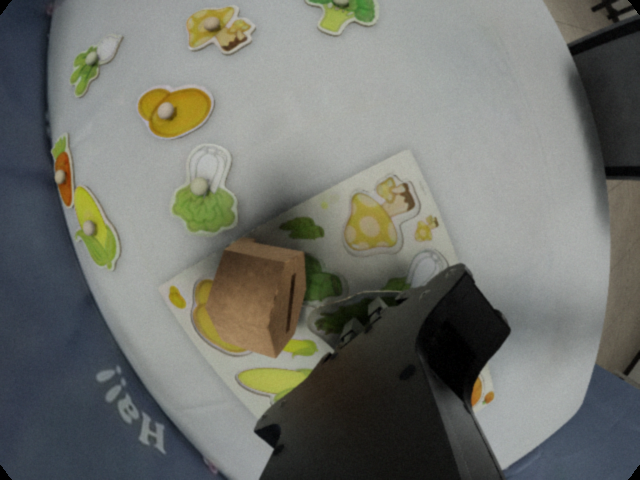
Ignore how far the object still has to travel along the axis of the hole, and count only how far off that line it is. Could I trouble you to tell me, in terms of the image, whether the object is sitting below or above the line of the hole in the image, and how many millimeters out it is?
Below, 6.4 mm
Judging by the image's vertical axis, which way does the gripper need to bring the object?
Up
